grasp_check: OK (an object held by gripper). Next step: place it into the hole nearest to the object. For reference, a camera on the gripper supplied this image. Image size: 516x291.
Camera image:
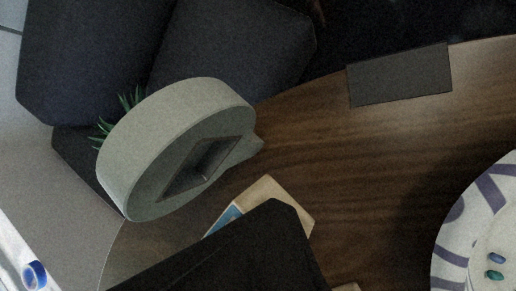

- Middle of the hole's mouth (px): (203,165)
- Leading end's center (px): (234,205)
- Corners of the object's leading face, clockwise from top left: (228,202), (267,171), (237,207), (195,244)
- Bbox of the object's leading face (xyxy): [195, 171, 267, 244]
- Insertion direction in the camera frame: [-0.71, -0.66, 0.23]
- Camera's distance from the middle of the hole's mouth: 9.4 cm
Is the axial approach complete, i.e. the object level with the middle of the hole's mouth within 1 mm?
No
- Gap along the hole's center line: 22 mm
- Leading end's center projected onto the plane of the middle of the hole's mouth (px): (201,170)
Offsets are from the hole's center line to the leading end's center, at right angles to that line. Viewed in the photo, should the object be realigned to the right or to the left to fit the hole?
Right
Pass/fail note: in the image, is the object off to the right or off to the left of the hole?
Off to the left
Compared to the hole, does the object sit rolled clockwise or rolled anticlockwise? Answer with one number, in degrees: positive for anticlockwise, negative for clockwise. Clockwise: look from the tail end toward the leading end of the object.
10
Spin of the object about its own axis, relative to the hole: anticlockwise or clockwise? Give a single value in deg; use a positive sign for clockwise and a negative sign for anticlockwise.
-10
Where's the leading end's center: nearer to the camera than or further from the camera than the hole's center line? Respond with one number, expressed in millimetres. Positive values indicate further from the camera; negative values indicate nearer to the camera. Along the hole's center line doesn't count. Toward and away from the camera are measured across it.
2
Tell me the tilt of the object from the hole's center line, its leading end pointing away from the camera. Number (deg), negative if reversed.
-1
